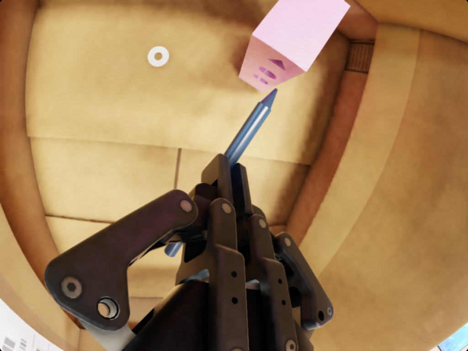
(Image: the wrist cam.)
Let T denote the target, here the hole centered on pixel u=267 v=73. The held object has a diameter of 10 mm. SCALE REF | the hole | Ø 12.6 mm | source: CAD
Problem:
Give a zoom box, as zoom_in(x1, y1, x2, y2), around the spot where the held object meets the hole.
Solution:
zoom_in(220, 50, 320, 150)
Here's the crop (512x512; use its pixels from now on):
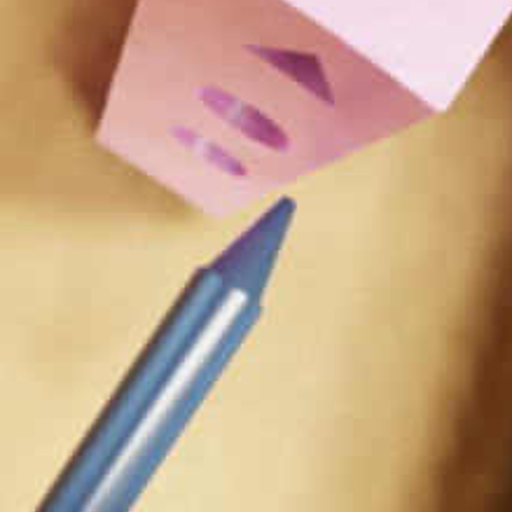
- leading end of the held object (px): (290, 200)
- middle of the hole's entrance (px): (244, 118)
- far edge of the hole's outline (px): (238, 131)
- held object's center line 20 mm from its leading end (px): (204, 326)
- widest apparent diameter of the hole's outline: 111 px
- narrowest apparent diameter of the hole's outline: 28 px
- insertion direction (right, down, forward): [0.54, -0.80, -0.25]
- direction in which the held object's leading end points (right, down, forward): [0.55, -0.82, -0.17]
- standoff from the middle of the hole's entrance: 2.4 mm
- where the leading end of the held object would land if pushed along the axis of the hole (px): (300, 184)
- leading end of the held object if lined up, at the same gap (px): (233, 135)

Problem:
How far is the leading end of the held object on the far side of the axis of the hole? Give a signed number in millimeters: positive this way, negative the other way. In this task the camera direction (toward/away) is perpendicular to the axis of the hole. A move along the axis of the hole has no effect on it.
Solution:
12.1

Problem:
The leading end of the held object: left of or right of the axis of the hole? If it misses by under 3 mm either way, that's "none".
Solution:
right

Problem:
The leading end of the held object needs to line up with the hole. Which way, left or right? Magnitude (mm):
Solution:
left, 9.9 mm

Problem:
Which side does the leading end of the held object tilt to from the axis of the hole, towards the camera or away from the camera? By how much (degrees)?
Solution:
away, 5°

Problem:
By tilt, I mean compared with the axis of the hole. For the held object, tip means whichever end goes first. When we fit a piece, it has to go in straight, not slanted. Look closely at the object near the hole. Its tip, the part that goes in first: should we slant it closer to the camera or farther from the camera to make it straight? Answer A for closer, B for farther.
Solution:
A
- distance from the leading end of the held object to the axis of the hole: 15.6 mm
